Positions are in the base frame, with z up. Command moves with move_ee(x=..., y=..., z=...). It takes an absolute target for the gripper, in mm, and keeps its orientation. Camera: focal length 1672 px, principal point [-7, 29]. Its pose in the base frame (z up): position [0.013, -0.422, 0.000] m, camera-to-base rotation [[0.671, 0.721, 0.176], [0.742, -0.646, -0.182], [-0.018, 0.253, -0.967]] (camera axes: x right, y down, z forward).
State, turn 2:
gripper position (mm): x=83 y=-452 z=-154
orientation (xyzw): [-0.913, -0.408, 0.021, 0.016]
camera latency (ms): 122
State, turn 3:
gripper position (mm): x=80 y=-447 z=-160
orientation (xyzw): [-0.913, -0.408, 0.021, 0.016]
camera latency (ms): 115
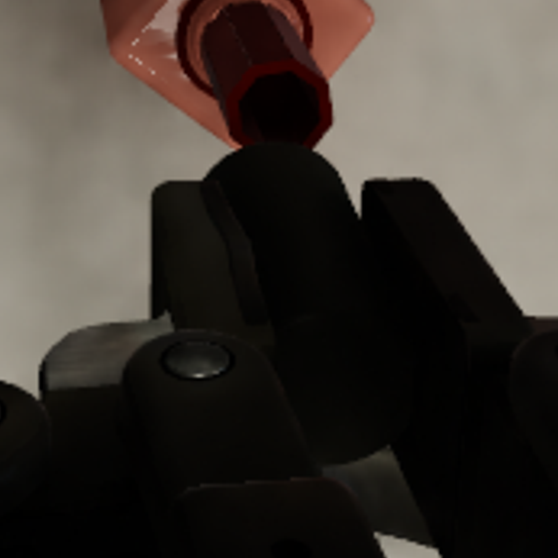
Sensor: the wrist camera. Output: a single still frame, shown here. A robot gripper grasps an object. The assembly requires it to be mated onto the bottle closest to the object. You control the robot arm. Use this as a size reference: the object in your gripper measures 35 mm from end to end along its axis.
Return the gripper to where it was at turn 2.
move_ee(x=83, y=-452, z=-154)
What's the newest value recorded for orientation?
[-0.913, -0.408, 0.021, 0.016]
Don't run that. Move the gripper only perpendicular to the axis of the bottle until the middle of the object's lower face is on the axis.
move_ee(x=76, y=-440, z=-160)
